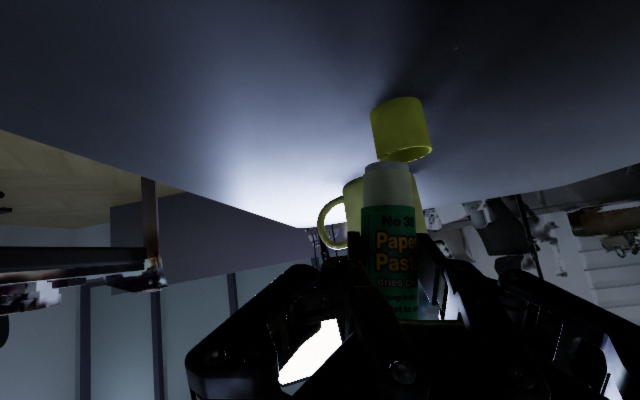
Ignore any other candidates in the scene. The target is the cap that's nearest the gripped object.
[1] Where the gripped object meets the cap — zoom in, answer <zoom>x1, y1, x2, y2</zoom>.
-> <zoom>280, 100, 540, 360</zoom>
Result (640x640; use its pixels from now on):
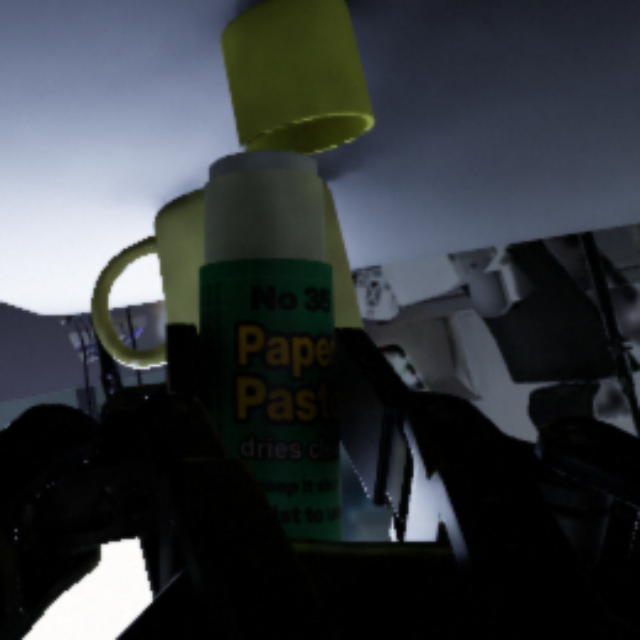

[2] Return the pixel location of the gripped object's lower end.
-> [261, 164]

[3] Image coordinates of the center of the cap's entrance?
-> [306, 138]

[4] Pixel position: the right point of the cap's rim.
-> [368, 124]

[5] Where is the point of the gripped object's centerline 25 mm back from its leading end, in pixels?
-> [264, 270]

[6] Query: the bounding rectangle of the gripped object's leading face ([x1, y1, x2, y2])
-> [208, 148, 316, 179]

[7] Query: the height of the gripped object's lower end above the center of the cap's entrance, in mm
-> 4

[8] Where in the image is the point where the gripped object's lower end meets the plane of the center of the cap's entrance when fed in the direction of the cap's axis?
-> [258, 148]

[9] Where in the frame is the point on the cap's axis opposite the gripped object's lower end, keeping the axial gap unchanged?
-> [309, 154]

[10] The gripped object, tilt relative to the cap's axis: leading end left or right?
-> right

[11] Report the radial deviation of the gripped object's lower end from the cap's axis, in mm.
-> 11
